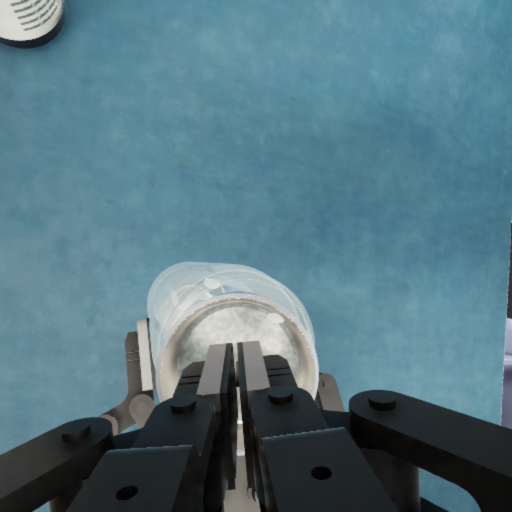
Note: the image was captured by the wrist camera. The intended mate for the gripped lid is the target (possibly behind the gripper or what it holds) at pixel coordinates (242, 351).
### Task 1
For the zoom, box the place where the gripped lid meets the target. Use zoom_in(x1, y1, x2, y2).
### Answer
zoom_in(120, 202, 430, 512)
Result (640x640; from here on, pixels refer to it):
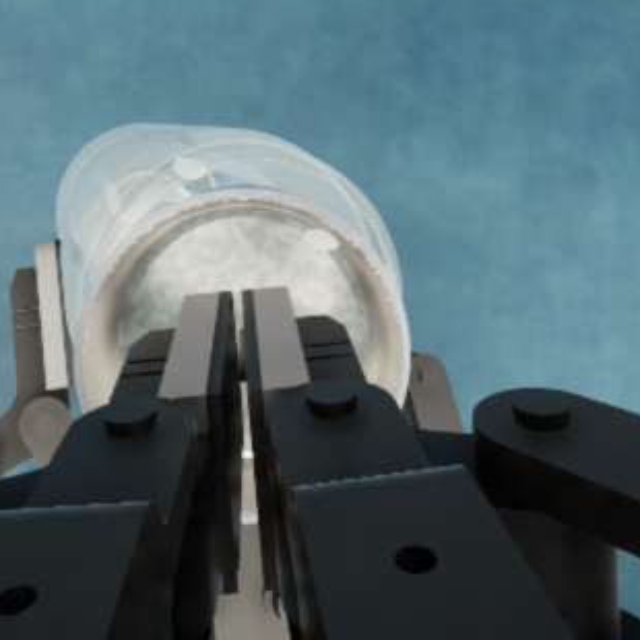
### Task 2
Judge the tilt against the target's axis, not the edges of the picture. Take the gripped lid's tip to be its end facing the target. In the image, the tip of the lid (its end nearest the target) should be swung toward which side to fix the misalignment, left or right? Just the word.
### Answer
left
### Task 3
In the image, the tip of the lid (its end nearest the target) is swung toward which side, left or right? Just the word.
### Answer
right
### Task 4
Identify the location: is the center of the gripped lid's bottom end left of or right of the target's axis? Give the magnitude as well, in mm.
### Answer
Left, 3.6 mm
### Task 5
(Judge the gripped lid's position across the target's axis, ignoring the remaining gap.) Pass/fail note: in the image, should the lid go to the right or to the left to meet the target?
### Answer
To the right
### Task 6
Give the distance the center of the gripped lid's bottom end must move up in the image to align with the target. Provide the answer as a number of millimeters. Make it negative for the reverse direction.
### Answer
-0.6
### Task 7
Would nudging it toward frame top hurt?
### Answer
Yes
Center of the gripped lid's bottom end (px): (244, 317)
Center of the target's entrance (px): (253, 308)
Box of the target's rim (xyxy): [106, 166, 385, 451]
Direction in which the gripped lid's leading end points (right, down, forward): [-0.03, -0.02, 1.00]
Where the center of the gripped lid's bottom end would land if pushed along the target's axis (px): (234, 306)
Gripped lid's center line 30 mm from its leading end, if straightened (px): (294, 369)
